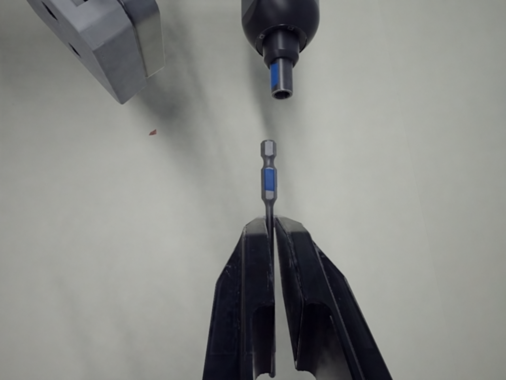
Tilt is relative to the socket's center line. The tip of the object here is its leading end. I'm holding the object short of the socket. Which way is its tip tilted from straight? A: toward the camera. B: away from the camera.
A

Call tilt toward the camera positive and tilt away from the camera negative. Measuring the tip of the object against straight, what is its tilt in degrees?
+2°

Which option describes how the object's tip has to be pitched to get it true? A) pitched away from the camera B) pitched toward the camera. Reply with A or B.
A

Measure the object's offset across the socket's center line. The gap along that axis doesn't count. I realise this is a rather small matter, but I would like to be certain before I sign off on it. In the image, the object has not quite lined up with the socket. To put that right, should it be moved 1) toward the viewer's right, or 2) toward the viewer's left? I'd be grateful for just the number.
1

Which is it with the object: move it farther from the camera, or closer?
Move it farther from the camera, 1.7 mm.

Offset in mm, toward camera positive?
1.7 mm
